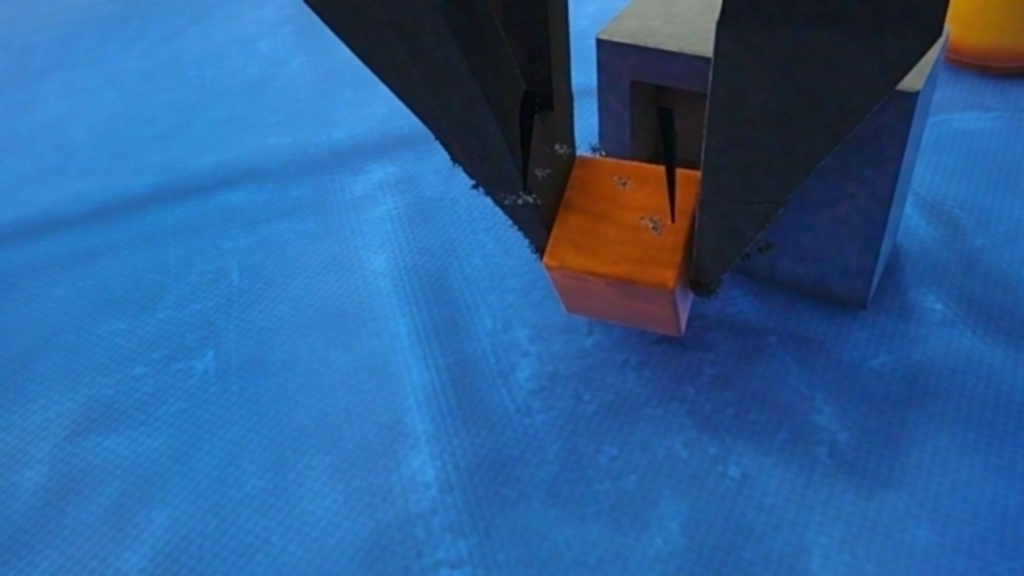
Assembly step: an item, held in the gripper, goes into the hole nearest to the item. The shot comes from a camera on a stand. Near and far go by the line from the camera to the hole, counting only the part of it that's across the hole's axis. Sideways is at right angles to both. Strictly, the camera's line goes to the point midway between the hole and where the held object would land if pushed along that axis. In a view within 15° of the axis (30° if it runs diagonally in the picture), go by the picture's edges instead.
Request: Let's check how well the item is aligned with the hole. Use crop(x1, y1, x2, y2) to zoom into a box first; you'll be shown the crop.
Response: crop(530, 0, 890, 360)
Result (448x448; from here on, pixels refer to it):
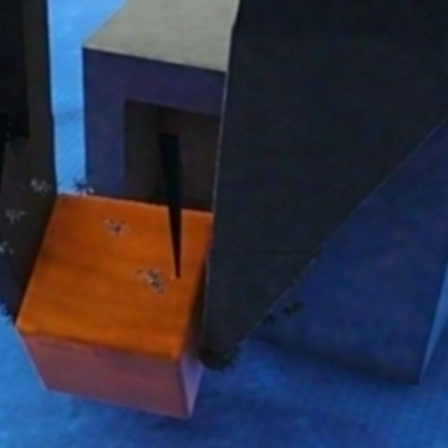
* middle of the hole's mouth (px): [193, 180]
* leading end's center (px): [144, 240]
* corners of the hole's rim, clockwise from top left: [123, 97], [275, 127], [261, 260], [124, 225]
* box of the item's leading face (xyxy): [58, 189, 224, 288]
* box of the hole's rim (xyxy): [123, 97, 275, 260]
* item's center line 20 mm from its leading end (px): [112, 350]
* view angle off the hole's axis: 38 degrees
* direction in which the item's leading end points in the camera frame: [0.30, -0.90, 0.32]
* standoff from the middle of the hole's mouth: 20.1 mm
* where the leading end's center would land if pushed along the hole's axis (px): [192, 180]

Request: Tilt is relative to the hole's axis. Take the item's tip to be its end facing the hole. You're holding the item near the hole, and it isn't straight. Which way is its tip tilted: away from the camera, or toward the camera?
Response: toward

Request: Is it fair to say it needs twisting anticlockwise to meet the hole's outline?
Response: Yes

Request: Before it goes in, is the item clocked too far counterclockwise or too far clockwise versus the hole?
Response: clockwise

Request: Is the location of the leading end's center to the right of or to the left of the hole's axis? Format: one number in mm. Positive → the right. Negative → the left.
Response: -0.2
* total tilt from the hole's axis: 27 degrees
